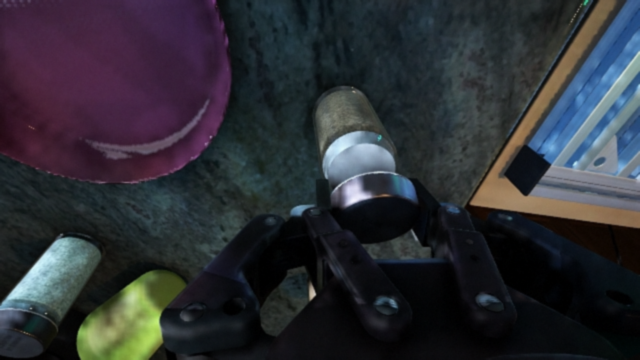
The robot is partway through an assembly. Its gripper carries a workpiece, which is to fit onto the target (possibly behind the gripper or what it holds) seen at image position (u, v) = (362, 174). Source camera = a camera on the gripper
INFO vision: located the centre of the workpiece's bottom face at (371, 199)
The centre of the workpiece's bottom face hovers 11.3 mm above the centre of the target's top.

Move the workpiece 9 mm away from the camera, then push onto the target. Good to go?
No. That move goes the wrong way. Swing the workpiece's back end 4 deg right and 13 deg toward the camera, pivoting on its leading end. Move the workpiece 9 mm toward the camera. Then guide it straight on.

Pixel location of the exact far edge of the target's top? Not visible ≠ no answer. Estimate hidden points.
(371, 201)

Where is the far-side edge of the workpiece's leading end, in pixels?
(378, 220)

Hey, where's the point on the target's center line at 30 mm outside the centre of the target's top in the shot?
(374, 212)

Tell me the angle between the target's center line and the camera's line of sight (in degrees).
37 deg

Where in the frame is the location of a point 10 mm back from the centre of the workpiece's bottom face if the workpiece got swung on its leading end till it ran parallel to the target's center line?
(375, 212)

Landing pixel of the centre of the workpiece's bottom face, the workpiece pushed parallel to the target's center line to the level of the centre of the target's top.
(366, 186)

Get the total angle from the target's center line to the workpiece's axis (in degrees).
14 deg
